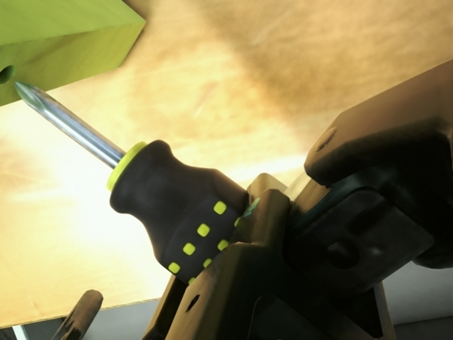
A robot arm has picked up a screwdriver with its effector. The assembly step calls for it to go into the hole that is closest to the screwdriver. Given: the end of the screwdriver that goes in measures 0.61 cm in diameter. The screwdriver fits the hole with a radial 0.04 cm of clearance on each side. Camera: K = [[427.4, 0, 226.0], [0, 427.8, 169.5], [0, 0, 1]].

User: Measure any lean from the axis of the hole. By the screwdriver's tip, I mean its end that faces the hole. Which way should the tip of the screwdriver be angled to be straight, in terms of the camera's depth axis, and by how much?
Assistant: Toward the camera, 3°
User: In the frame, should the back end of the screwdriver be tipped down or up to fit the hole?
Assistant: down
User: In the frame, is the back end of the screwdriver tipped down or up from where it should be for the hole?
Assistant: up
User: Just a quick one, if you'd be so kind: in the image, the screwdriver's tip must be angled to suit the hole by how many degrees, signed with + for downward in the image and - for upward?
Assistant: -2°
